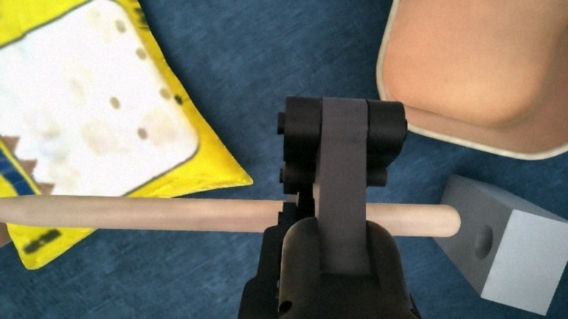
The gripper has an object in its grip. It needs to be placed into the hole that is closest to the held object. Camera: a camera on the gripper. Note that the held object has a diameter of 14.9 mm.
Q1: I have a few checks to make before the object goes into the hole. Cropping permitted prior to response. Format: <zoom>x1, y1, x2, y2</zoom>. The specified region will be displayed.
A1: <zoom>330, 99, 550, 319</zoom>
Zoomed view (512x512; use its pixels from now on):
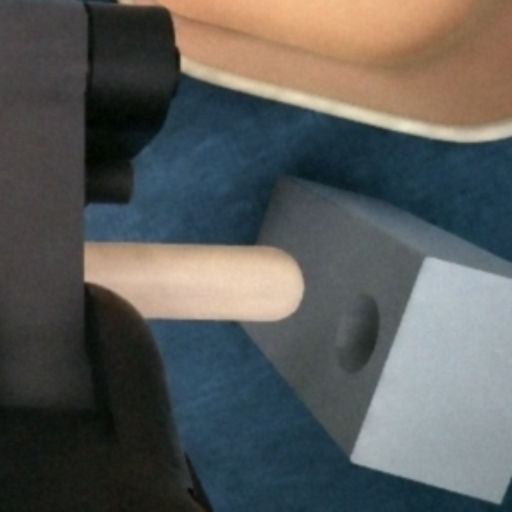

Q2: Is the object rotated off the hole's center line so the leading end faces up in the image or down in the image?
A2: up

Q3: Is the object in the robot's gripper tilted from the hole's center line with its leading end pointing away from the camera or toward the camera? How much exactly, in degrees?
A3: 6.2° away

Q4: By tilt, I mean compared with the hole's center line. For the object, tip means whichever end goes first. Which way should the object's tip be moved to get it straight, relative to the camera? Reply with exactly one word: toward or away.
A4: toward

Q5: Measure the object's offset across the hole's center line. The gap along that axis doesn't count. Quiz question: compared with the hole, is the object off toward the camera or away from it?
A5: Toward it

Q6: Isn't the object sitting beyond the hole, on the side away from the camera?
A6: No

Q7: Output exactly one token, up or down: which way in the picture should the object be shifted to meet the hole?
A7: down

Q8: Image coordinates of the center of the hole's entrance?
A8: (356, 333)

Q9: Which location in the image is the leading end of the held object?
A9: (294, 284)

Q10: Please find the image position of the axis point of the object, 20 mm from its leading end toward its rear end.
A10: (198, 281)

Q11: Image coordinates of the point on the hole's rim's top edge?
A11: (366, 293)

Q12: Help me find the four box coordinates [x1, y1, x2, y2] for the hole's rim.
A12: [335, 293, 379, 374]

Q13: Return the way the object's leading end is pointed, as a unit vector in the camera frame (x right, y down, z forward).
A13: [1.00, 0.04, 0.07]

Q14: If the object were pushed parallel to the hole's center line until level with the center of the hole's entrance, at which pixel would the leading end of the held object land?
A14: (386, 309)
